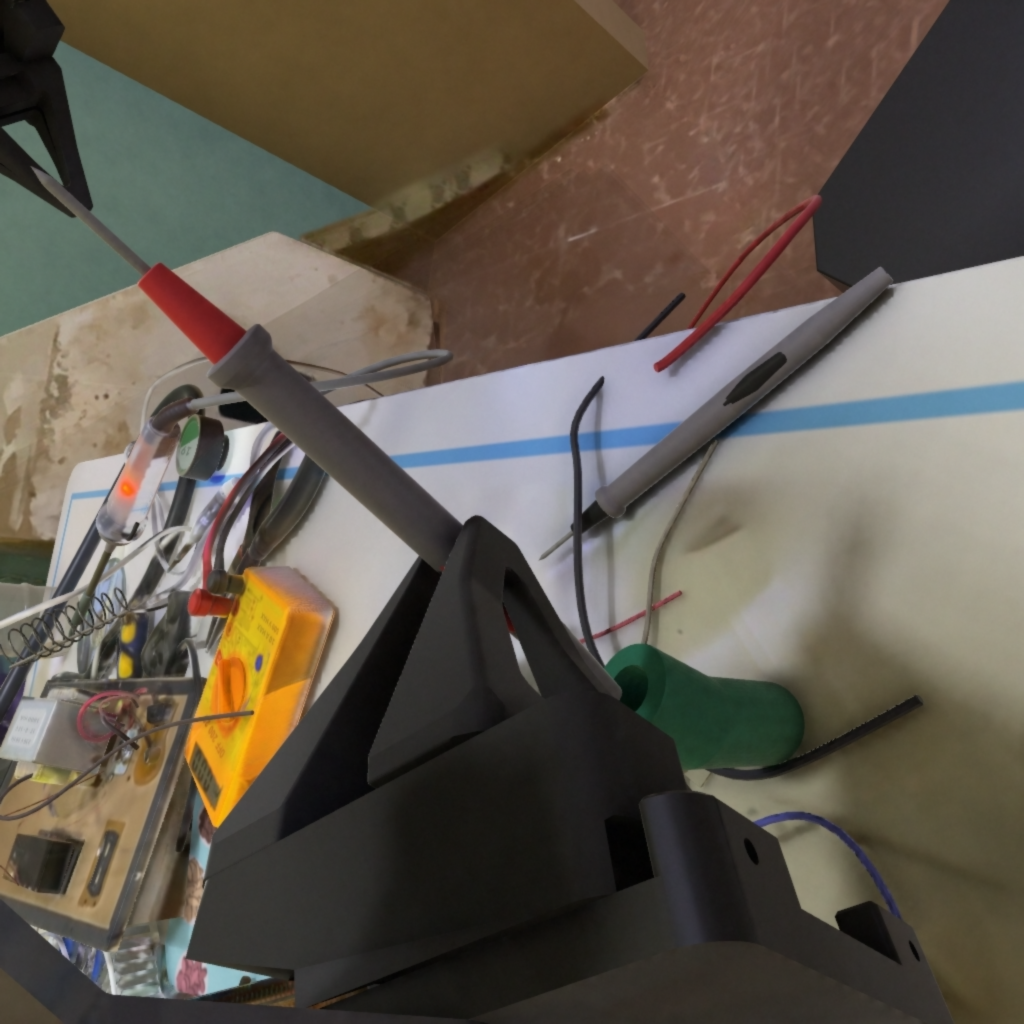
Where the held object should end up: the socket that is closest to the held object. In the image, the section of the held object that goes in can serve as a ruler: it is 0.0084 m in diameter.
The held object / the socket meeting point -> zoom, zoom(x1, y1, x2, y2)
zoom(570, 640, 710, 780)
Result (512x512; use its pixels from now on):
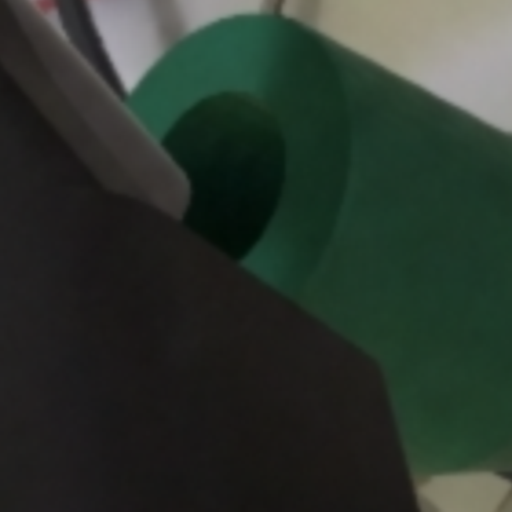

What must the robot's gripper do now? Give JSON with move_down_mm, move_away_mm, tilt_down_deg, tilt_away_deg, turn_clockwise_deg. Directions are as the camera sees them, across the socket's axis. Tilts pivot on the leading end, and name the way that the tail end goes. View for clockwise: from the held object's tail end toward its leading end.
{"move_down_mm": -3.1, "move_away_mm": 4.3, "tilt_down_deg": 13, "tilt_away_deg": 2, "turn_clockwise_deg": 0}

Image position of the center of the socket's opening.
(211, 184)

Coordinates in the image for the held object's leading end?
(157, 208)

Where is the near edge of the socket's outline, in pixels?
(274, 214)

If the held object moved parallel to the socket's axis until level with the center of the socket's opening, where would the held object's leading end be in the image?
(231, 243)
